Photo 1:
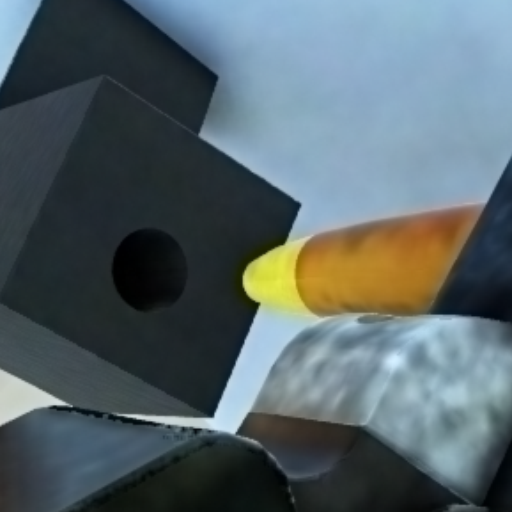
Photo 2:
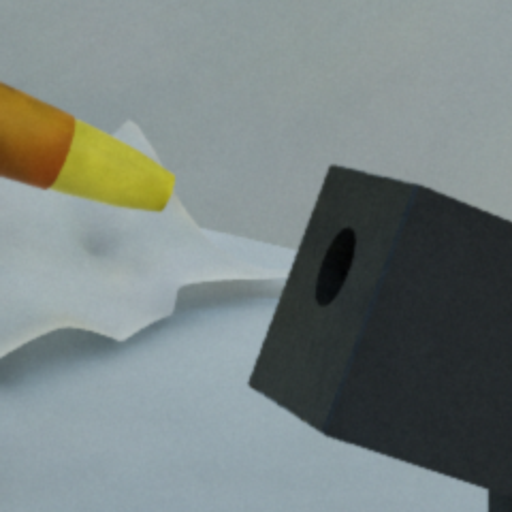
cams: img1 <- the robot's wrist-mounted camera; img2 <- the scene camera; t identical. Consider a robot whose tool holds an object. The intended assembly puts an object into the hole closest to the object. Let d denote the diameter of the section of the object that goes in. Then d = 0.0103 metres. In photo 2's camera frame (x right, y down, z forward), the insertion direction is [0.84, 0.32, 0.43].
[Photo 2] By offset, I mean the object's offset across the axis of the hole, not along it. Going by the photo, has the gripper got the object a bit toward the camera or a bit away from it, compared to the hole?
A bit away from the camera, 3 mm.
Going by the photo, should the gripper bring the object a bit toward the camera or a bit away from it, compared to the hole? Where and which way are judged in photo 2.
A bit toward the camera, 3 mm.
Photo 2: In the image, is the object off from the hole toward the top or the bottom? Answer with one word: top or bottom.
top
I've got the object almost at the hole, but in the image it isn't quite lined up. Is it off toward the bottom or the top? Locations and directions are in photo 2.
top
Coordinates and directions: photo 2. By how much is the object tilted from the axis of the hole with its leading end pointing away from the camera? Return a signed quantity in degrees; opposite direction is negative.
0
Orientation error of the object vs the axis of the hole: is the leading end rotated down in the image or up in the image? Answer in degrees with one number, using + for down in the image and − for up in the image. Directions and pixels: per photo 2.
0
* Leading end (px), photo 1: [259, 280]
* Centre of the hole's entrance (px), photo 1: [150, 270]
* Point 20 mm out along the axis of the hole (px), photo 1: [229, 261]
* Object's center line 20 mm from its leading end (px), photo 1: [357, 272]
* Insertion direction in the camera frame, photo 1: [-0.59, 0.06, 0.81]
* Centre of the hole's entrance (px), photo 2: [335, 266]
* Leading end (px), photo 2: [170, 194]
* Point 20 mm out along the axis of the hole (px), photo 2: [195, 214]
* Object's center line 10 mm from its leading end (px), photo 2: [96, 166]
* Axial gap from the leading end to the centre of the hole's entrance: 23 mm
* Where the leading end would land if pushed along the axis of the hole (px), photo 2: [331, 255]
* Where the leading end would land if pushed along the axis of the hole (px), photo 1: [165, 289]
